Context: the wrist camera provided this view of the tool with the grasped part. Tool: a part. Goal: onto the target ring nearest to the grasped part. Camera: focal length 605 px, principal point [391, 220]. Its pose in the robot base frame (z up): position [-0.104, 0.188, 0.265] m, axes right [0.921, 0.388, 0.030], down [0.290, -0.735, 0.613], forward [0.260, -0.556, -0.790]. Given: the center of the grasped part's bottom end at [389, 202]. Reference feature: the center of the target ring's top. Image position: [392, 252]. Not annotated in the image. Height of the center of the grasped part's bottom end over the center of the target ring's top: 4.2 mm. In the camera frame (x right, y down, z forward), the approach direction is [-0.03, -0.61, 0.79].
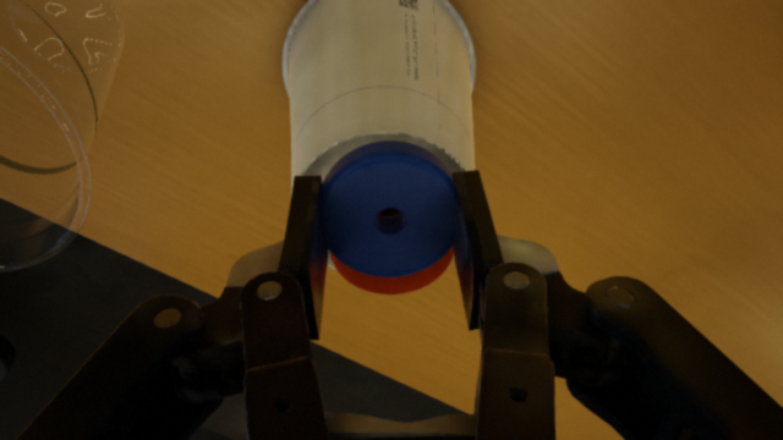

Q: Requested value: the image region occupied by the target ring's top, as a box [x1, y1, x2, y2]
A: [329, 202, 454, 296]

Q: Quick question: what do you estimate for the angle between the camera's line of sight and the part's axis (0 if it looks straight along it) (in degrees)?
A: 30 degrees

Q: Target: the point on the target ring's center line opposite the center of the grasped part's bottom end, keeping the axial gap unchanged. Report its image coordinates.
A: [392, 261]

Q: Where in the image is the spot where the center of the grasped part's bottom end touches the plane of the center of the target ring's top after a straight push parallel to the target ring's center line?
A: [388, 193]

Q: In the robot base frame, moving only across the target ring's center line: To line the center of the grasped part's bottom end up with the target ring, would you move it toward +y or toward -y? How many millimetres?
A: -y, 19 mm

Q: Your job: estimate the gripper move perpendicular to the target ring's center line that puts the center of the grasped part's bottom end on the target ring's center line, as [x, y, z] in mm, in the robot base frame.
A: [9.2, -19.4, 0.0]

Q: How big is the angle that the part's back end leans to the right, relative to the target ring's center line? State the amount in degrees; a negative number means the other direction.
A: 0

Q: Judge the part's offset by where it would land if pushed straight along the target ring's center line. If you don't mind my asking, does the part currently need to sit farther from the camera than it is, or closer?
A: farther

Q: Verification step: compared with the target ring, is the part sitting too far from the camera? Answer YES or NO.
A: NO

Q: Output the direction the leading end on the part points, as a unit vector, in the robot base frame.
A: [0.04, -0.10, -0.99]

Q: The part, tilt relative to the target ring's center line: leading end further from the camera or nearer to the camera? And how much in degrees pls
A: further, 6 degrees

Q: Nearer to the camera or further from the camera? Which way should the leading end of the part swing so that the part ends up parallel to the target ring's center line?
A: nearer

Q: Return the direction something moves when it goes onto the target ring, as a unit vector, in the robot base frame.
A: [0.00, 0.00, -1.00]
